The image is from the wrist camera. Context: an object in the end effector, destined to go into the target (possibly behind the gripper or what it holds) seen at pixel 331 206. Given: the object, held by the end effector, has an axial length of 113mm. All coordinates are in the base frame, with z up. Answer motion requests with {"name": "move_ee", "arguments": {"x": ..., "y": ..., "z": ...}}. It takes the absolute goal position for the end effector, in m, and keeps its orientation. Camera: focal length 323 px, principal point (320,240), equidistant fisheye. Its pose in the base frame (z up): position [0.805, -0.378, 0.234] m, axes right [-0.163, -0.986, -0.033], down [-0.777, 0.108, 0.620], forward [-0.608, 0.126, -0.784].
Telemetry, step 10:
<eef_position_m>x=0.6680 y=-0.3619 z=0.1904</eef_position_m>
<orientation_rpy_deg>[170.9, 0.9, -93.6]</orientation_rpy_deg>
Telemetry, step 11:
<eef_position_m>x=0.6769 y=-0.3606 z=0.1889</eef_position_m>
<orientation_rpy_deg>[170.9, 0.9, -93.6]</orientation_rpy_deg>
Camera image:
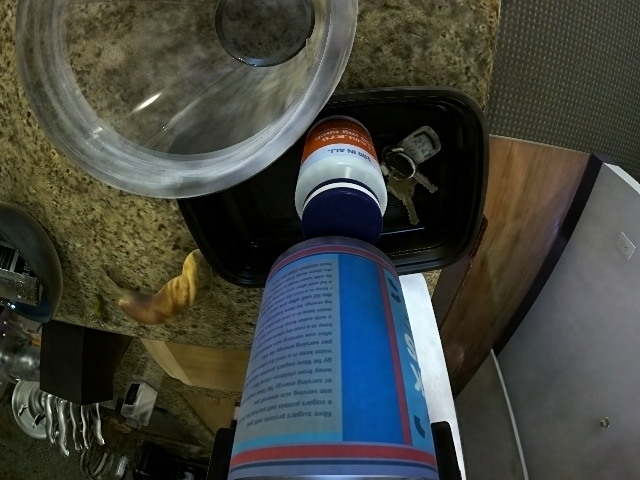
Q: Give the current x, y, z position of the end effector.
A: x=0.6769 y=-0.3606 z=0.1889
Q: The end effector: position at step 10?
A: x=0.6680 y=-0.3619 z=0.1904
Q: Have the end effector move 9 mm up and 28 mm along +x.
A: {"name": "move_ee", "arguments": {"x": 0.7049, "y": -0.3606, "z": 0.1979}}
